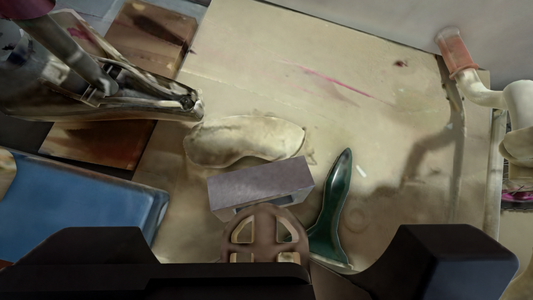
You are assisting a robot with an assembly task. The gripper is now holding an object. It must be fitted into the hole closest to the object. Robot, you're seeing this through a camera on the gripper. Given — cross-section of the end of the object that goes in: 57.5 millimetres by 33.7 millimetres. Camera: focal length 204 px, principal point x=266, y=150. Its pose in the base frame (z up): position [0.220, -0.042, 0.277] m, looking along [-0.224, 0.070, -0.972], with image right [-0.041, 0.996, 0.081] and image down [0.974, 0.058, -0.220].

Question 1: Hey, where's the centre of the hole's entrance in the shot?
x=265, y=205
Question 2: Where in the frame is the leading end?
x=264, y=206
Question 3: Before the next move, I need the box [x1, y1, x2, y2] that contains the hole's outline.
[232, 192, 298, 216]
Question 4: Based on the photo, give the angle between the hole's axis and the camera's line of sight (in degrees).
78
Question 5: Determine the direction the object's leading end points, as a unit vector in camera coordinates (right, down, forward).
[-0.01, -0.91, 0.41]
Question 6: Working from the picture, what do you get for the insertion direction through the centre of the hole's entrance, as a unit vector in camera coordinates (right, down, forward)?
[-0.25, -0.86, 0.45]
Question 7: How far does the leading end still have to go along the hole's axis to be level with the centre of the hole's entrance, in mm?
7.5 mm
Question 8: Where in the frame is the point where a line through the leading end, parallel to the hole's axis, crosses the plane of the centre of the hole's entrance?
x=262, y=197
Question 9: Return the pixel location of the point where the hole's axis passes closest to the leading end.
x=267, y=213
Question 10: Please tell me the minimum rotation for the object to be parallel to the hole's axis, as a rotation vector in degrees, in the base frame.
[-2, -5, 13]
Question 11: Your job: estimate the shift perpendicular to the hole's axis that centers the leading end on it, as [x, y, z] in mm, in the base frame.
[7.7, 6.0, -33.3]
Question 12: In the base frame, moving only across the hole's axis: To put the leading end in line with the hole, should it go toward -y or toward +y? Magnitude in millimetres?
6.0 mm +y
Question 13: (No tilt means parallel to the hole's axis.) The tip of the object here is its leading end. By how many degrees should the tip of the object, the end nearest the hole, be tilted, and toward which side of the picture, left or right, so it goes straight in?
14° to the left
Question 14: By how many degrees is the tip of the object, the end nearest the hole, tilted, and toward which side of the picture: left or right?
14° to the right
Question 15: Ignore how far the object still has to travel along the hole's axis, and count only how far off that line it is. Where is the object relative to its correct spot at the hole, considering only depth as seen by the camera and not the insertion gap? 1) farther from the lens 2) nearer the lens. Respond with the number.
2
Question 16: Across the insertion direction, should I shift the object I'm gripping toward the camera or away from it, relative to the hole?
I should shift it away from the camera.
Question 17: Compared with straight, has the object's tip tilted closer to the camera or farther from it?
Closer to the camera.
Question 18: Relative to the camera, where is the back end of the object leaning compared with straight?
Away from the camera
